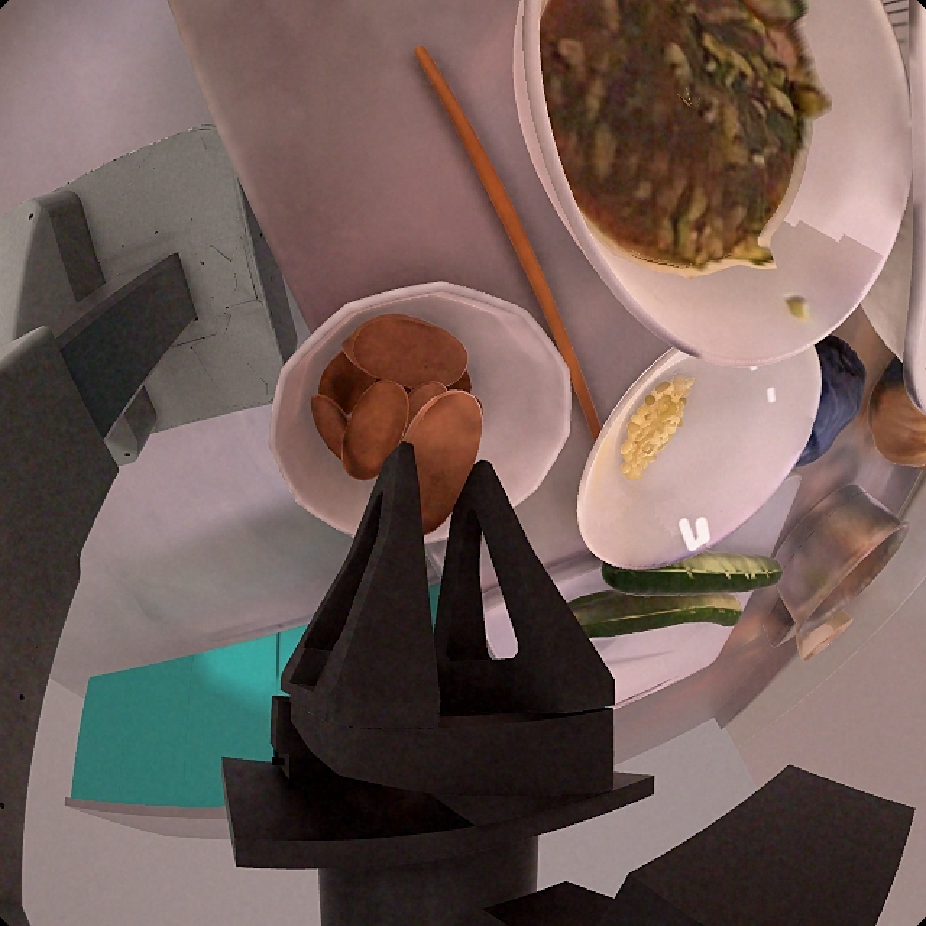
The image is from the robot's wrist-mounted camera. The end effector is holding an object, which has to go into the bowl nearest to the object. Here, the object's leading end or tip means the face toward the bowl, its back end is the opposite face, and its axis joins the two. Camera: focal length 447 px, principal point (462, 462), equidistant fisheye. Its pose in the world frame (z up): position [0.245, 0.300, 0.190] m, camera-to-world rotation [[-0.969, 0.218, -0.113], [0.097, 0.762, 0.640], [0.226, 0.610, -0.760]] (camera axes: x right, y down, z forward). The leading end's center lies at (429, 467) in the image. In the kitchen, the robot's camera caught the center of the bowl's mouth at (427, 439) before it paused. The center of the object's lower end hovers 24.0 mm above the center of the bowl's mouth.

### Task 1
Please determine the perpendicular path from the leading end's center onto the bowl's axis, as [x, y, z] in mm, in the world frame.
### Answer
[-2.3, 6.6, 0.0]
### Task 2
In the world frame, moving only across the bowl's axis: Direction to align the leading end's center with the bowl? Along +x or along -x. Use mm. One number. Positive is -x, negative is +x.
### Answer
2
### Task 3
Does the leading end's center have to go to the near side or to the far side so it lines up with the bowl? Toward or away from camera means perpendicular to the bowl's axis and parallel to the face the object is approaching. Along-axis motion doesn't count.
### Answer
Far side
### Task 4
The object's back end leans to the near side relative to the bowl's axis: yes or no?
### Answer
Yes
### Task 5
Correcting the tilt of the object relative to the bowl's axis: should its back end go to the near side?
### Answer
No
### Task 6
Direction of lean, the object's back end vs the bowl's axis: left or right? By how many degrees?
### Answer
Right, 7°
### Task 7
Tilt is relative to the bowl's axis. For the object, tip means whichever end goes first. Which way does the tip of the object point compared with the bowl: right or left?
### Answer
Left
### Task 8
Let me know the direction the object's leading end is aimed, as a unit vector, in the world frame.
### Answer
[0.11, 0.18, -0.98]
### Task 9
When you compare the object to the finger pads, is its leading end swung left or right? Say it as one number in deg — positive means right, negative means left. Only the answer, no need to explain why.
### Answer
1
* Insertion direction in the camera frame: [-0.23, -0.61, 0.76]
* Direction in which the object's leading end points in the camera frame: [-0.31, -0.43, 0.85]
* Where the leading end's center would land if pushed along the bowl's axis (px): (418, 426)
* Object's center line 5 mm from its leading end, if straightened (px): (432, 477)
